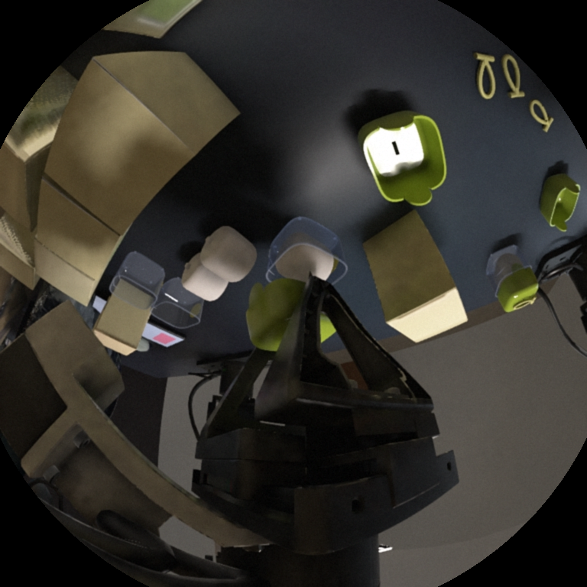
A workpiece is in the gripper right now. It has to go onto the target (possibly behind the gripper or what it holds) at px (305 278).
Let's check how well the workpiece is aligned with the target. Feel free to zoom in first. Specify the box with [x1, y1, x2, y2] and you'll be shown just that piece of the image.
[220, 240, 330, 350]
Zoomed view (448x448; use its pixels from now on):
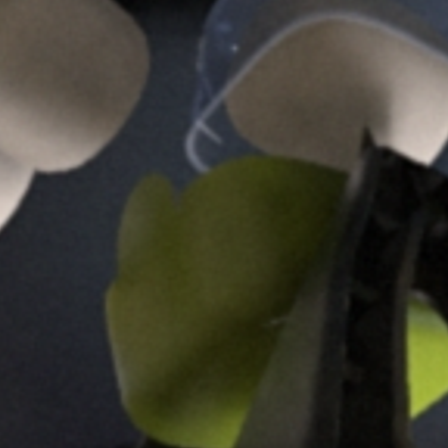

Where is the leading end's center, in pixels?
[272, 220]

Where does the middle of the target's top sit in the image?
[345, 157]

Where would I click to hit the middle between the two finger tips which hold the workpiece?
[299, 293]

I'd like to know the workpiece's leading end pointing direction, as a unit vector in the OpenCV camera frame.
[-0.20, -0.77, 0.60]

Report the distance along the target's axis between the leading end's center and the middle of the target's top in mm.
14 mm

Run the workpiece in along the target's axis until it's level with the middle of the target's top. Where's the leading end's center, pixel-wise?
[274, 145]

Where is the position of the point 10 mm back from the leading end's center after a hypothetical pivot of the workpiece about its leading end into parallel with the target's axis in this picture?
[272, 277]

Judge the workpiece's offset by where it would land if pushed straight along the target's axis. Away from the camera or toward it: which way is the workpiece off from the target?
toward

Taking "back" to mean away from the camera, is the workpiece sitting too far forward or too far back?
too far forward

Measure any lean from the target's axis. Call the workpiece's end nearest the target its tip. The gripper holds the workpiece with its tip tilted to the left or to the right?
The tip is tilted to the left.

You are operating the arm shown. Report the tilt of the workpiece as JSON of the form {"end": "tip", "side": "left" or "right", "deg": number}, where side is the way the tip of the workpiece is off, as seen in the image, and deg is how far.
{"end": "tip", "side": "left", "deg": 11.7}

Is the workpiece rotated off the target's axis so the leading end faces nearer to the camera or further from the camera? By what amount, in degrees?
2.9 degrees further
